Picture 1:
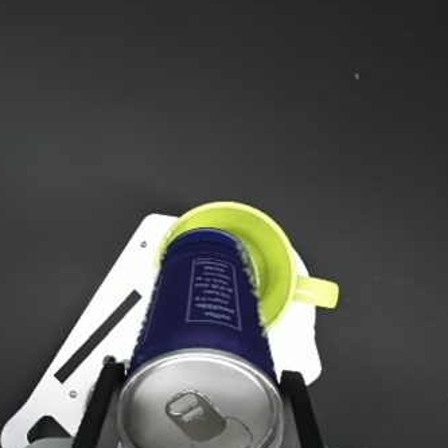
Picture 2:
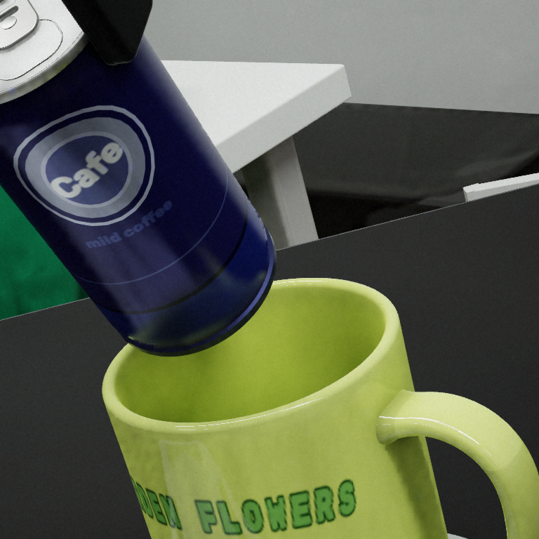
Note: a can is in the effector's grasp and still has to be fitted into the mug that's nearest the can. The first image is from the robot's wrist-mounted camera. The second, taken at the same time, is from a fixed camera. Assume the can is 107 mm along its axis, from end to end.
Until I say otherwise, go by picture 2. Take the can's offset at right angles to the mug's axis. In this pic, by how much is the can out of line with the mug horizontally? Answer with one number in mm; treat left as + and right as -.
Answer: +9.5 mm
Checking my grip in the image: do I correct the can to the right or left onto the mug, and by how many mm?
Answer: Right, 9.5 mm
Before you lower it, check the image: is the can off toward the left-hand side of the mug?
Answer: Yes
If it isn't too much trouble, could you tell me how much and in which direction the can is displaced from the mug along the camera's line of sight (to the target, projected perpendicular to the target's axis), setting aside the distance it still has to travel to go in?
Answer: 5.5 mm away from the camera
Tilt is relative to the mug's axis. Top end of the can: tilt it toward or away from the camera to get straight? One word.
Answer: away
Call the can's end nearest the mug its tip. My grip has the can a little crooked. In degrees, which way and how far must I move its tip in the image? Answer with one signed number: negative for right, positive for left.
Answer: 13.2°
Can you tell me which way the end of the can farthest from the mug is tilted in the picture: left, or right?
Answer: Left
